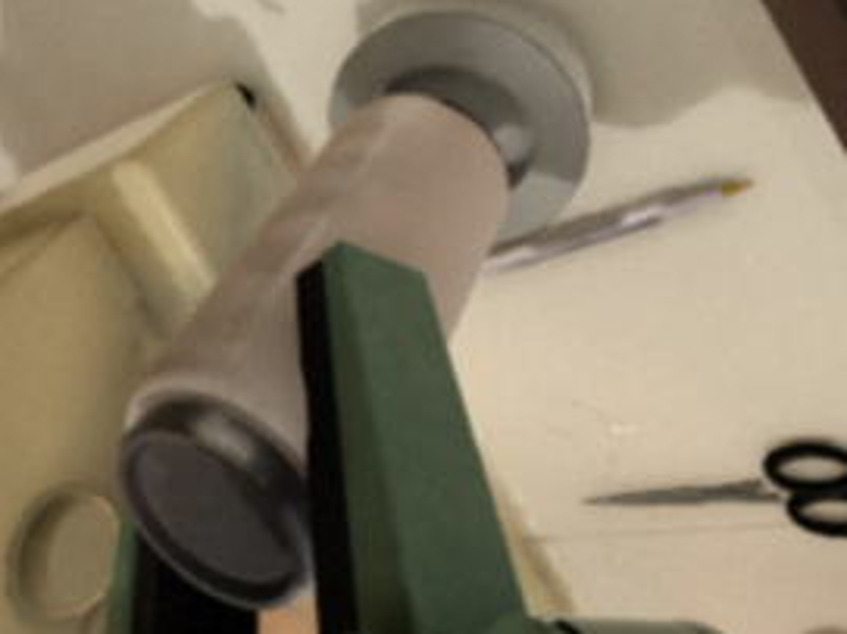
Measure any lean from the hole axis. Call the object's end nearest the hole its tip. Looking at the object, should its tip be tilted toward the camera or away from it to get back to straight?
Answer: toward
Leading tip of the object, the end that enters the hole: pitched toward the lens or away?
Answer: Away
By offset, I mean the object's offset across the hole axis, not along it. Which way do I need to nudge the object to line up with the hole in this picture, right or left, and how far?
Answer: Right, 4 mm
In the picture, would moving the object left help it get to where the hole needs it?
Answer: No
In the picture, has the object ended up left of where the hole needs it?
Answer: Yes
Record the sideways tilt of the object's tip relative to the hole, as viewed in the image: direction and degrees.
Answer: Right, 3°
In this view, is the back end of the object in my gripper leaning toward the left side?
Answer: Yes
